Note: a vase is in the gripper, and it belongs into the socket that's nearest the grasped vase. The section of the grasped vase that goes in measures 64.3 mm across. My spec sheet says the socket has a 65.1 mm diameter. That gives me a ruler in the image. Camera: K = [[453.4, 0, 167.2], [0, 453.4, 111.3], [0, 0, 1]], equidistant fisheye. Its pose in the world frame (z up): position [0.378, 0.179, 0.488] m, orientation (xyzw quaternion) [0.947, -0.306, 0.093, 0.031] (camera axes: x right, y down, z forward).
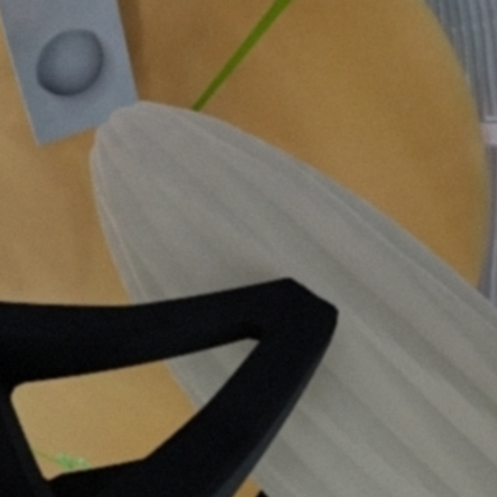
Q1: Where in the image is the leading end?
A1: [139, 149]

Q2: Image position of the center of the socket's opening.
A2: [76, 69]

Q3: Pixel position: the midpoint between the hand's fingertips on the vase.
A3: [315, 377]

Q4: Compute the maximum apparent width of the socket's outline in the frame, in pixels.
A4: 82 px

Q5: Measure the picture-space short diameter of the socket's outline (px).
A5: 77 px

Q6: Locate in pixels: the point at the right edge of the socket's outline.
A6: [115, 65]

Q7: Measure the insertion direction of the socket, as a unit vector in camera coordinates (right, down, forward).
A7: [-0.39, -0.30, 0.87]

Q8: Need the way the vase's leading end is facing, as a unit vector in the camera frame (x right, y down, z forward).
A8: [-0.39, -0.29, 0.87]

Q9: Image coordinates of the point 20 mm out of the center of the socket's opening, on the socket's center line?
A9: [82, 74]

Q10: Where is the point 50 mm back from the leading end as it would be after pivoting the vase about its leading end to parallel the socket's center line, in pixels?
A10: [181, 195]

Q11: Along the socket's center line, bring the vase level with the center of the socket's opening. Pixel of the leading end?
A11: [75, 78]

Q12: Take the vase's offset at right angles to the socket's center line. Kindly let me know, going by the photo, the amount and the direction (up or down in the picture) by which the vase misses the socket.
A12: Down, 7.1 mm

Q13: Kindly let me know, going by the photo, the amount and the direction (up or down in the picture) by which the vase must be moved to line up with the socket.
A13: Up, 7.1 mm

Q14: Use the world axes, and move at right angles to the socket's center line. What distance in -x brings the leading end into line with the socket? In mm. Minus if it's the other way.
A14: -5.0

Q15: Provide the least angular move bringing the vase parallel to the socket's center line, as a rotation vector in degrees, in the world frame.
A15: [0, 0, 0]

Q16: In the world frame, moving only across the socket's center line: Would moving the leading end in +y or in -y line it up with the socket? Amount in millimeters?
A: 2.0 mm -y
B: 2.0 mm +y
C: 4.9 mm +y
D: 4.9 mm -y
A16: C

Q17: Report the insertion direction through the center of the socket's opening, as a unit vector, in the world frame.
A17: [0.00, 0.36, -0.93]

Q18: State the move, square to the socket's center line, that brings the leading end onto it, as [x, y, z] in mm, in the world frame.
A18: [5.0, 4.9, 1.9]

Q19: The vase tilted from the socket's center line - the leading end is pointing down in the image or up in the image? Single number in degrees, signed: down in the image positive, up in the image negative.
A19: 0

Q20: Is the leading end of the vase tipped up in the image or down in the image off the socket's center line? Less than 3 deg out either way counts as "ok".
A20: ok
